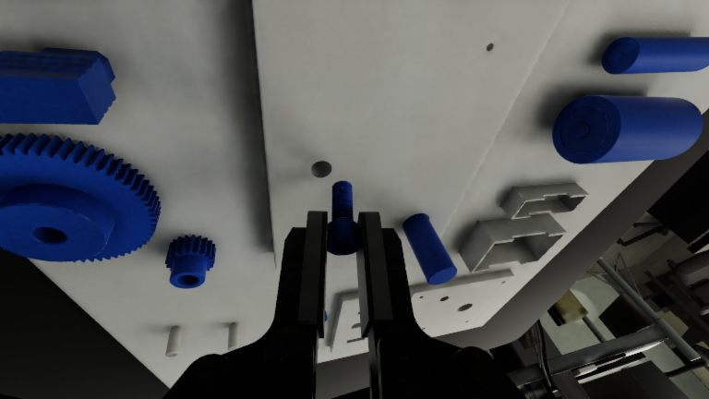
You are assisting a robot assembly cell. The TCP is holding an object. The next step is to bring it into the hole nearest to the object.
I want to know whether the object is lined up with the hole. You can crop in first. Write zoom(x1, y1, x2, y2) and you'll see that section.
zoom(260, 160, 380, 280)
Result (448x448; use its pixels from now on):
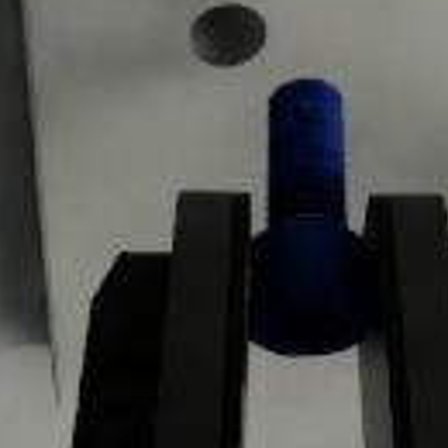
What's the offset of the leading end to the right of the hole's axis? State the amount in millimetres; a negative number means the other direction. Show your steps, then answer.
Leading end at (305, 101), hole at (227, 37)
Gap along the axis ≈ 11.1 mm
Pushed straight in, it lands at (285, 38)
Its miss has a component of 55.0 px to the right
Scale that way ≈ 8.58 px/mm
Offset = 55.0 / 8.58 = 6.4 mm
=> +6.4
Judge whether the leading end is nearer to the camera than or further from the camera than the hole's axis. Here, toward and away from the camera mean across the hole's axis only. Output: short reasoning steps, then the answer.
Leading end at (305, 101), hole at (227, 37)
Gap along the axis ≈ 11.1 mm
Pushed straight in, it lands at (285, 38)
Its miss has a component of 17.7 px further from the camera
Scale that way ≈ 6.59 px/mm
Offset = 17.7 / 6.59 = 2.7 mm
=> further
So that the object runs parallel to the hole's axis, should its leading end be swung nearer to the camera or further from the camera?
further
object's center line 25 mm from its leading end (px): (307, 297)
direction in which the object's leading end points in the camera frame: [-0.04, -0.78, 0.62]
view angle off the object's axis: 49 degrees
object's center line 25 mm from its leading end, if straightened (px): (361, 275)
